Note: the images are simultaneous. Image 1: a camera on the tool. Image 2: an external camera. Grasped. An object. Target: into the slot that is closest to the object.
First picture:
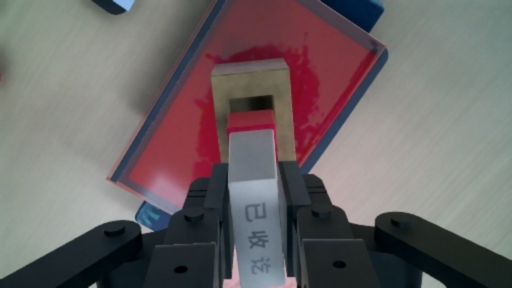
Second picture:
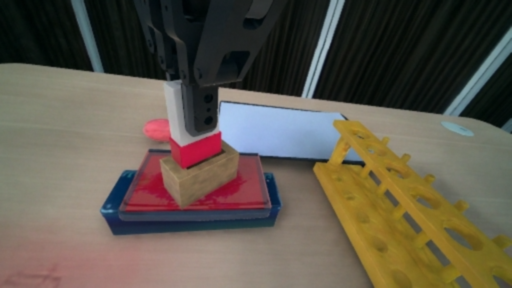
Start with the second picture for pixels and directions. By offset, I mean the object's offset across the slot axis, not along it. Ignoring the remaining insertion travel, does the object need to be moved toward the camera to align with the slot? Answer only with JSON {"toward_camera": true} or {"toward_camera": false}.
{"toward_camera": false}

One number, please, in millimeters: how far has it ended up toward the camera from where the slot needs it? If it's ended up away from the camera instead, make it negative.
+2.0 mm

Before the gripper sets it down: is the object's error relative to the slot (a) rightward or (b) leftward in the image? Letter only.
b

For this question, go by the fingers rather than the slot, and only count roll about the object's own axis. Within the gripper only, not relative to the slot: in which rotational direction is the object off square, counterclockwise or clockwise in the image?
Counterclockwise

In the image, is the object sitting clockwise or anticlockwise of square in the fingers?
anticlockwise

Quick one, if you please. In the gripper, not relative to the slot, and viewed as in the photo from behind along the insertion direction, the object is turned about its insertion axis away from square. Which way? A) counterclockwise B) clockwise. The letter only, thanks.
A
